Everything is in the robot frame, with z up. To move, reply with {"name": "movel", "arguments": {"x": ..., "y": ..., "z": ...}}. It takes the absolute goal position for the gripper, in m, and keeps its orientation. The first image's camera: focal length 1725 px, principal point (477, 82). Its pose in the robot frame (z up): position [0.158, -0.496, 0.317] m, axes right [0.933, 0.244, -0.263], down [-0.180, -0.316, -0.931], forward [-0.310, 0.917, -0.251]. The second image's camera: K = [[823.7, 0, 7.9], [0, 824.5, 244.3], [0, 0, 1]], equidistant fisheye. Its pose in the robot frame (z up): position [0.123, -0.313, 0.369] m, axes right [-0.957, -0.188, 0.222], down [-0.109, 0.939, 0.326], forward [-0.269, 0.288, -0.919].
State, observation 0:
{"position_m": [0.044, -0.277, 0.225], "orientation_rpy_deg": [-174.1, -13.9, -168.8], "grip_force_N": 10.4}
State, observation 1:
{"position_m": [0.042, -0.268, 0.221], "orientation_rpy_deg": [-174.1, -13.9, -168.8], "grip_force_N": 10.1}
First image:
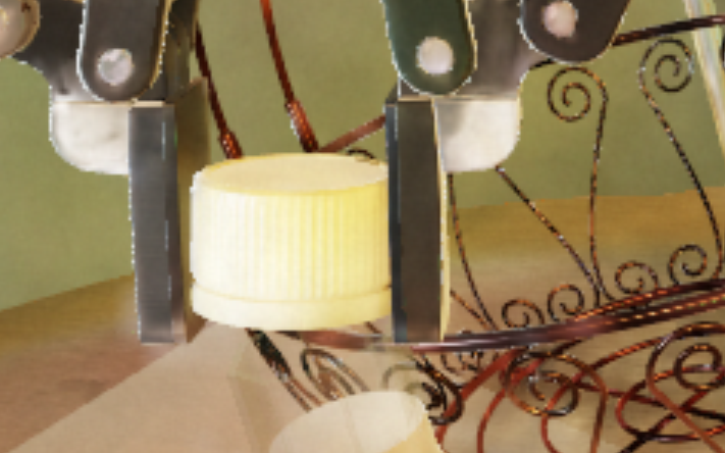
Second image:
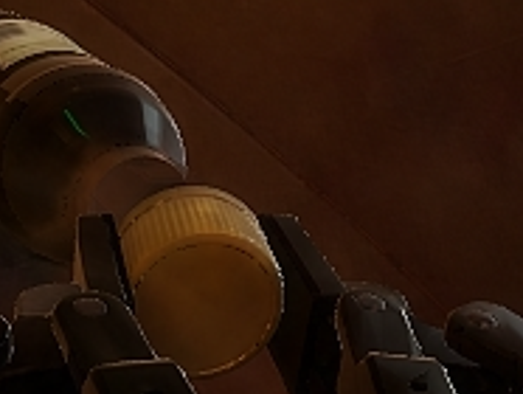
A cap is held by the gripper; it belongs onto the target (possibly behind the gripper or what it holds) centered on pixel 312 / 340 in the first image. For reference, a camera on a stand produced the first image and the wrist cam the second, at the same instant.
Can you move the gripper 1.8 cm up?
{"name": "movel", "arguments": {"x": 0.042, "y": -0.268, "z": 0.239}}
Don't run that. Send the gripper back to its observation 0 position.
{"name": "movel", "arguments": {"x": 0.044, "y": -0.277, "z": 0.225}}
